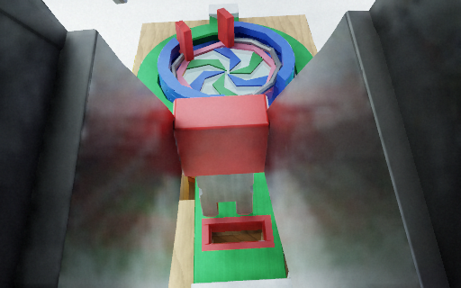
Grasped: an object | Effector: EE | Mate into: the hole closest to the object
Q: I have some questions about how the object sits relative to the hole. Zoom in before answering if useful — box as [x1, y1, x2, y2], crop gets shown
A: [100, 28, 360, 288]
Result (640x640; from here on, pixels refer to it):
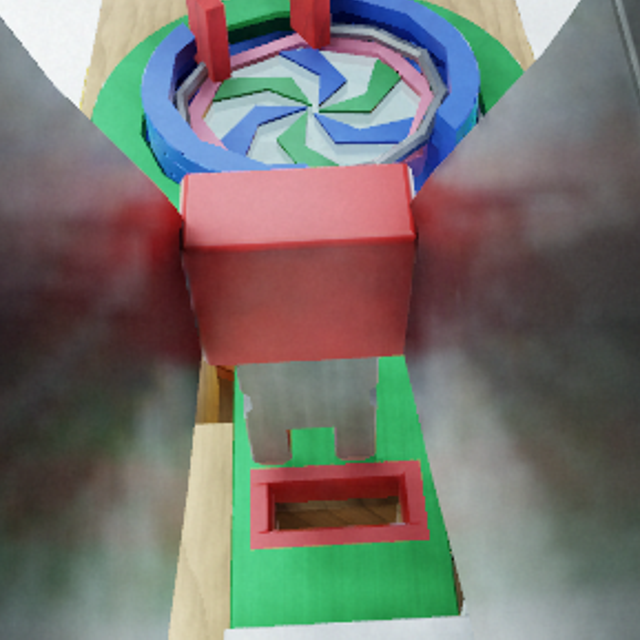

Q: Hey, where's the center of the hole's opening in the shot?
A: (337, 503)

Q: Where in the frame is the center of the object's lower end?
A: (313, 455)

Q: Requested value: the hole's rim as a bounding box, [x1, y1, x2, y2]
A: [270, 478, 406, 529]

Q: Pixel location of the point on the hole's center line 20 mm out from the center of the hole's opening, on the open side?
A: (333, 414)

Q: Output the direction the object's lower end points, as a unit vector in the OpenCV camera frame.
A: [0.02, 0.58, 0.81]

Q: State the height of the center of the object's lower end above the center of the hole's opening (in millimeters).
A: 3 mm

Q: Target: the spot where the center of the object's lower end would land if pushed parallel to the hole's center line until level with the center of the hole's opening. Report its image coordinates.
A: (314, 465)

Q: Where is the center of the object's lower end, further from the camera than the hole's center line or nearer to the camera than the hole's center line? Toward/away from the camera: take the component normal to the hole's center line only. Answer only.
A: Further

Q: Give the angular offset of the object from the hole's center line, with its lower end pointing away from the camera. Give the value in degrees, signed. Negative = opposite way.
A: +6.9

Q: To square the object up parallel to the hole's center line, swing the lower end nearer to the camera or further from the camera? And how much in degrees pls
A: Nearer, 6.9°

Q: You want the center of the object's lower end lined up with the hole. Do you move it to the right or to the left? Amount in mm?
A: Right, 3 mm

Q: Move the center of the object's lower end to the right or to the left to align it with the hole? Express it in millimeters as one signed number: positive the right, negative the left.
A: +3
